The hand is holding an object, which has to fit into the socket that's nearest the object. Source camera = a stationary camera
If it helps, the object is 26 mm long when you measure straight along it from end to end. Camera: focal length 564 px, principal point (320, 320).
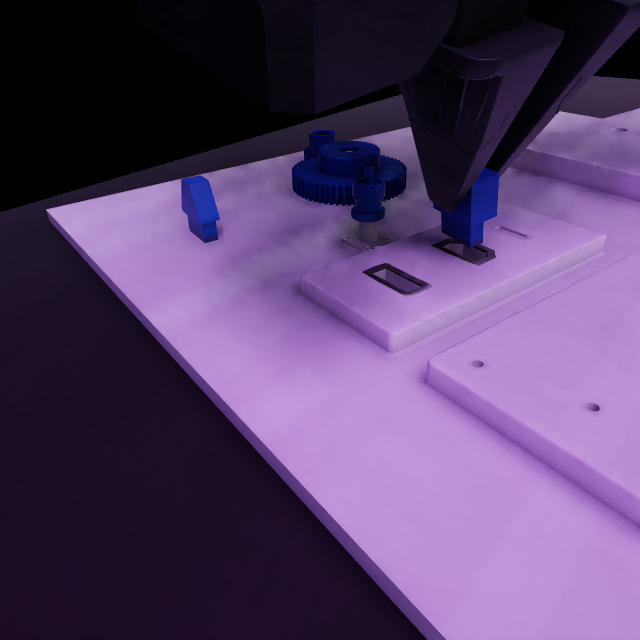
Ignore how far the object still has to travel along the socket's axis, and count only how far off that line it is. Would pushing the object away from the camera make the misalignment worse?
No

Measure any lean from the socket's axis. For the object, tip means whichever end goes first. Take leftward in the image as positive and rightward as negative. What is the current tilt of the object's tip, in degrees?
-5°

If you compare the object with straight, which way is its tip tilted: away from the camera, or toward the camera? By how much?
Away from the camera, 7 degrees

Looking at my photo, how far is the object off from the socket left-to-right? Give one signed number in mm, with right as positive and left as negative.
-1.6 mm

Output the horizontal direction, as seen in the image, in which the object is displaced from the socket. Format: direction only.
left

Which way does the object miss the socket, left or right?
left
